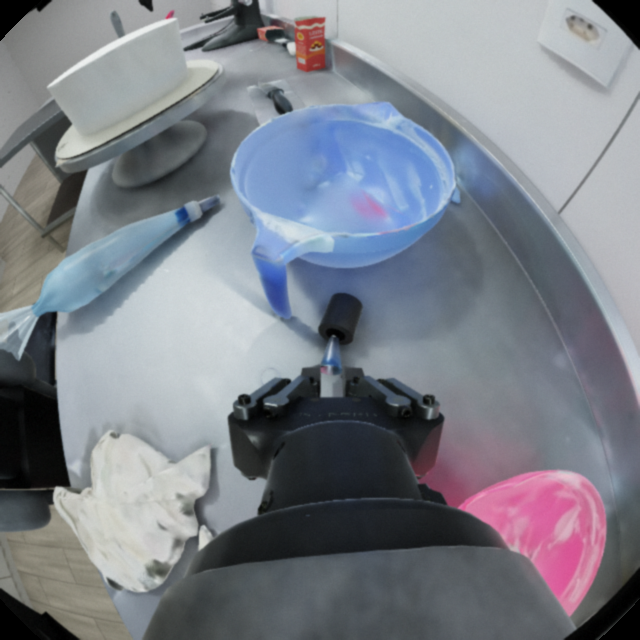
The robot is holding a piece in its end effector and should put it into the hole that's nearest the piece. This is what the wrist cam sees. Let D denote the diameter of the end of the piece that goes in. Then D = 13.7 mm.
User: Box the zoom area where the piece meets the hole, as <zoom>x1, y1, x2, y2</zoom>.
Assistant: <zoom>260, 320, 360, 420</zoom>
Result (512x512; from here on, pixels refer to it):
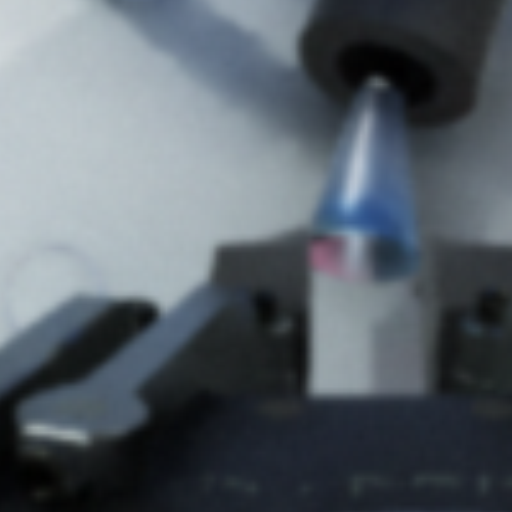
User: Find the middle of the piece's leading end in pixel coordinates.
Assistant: (381, 83)
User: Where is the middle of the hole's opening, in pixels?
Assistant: (386, 75)
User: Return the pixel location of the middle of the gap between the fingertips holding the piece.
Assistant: (360, 243)
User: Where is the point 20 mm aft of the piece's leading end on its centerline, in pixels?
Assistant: (368, 196)
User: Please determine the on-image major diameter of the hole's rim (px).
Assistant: 108
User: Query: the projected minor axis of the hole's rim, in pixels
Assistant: 56
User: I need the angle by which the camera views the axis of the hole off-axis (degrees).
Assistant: 59
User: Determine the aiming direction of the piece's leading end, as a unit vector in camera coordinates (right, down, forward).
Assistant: [0.12, -0.83, 0.55]
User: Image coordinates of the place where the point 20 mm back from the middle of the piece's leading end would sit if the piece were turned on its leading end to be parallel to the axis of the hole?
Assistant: (342, 189)
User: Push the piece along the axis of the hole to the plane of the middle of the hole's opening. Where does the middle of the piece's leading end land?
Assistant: (384, 75)
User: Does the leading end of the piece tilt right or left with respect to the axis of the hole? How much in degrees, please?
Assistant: 12° left
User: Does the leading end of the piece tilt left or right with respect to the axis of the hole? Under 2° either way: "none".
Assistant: left
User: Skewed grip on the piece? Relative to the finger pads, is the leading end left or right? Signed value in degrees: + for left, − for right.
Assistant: -6
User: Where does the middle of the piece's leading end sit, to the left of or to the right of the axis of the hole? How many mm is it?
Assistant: 0.3 mm left
